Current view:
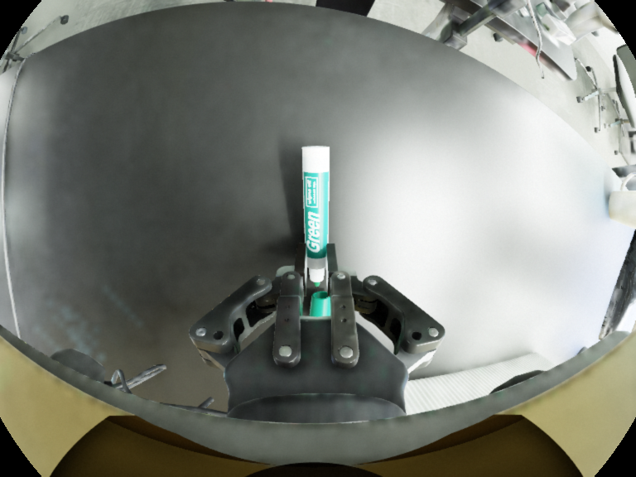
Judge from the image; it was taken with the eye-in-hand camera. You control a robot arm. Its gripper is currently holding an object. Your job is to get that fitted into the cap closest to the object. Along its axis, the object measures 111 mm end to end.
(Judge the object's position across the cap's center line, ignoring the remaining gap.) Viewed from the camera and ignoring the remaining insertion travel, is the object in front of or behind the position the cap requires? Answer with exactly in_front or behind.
behind

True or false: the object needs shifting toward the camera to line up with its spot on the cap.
True

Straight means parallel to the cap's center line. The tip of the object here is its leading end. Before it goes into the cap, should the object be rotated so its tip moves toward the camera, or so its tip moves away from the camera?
It should be rotated so its tip moves toward the camera.

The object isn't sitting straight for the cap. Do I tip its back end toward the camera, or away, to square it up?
Away

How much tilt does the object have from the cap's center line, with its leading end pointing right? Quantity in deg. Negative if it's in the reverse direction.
0

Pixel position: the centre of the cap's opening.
(321, 295)

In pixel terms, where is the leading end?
(316, 285)

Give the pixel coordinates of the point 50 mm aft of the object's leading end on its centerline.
(316, 230)

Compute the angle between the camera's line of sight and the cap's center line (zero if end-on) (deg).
65°

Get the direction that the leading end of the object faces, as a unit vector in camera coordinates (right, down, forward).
[0.01, 0.91, 0.41]

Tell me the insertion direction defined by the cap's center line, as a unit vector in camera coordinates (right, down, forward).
[0.00, 0.98, 0.21]

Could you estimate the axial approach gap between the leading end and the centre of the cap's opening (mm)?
7.1 mm

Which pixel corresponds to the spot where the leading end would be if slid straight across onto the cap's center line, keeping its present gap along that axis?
(321, 287)

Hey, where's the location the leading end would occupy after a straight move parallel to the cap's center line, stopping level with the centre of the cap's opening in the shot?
(316, 293)
